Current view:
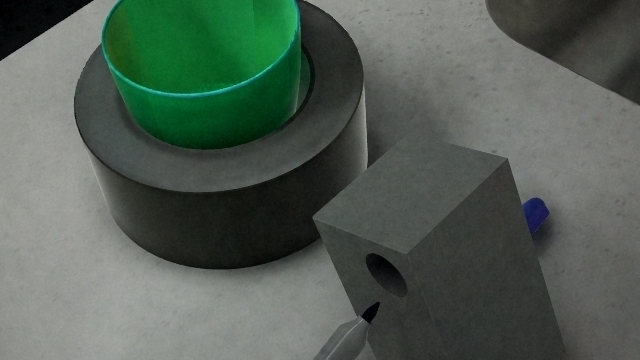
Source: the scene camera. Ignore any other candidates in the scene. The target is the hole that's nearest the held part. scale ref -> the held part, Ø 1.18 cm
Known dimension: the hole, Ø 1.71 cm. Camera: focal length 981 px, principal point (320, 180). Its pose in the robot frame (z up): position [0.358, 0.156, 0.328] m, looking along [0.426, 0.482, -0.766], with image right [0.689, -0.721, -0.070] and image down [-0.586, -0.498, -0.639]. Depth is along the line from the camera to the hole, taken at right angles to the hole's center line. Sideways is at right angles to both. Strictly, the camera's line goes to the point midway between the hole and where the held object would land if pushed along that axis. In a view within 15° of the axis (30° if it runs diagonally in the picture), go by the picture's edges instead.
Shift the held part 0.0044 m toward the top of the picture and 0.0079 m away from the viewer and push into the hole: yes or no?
No. That move goes the wrong way. Tilt the held part's back end 8° toward the top of the picture and 32° toward the viewer, pivoting on its leading end. Shift the held part 0.0044 m toward the top of the picture and 0.0079 m toward the viewer. Then guide it straight in.
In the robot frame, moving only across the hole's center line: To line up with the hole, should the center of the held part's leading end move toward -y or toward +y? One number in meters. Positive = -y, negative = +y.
-0.0008
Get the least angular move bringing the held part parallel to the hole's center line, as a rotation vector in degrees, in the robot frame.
[0, 32, 6]
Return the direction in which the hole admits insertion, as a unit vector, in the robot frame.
[1.00, 0.00, 0.00]
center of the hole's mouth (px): (386, 275)
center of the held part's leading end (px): (379, 301)
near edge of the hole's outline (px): (394, 266)
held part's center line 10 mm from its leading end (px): (359, 326)
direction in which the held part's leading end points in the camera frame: [0.61, -0.79, -0.09]
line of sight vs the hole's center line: 66°
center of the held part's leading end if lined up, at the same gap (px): (376, 284)
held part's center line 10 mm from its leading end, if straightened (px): (357, 322)
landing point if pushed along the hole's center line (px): (388, 292)
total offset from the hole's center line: 0.0091 m
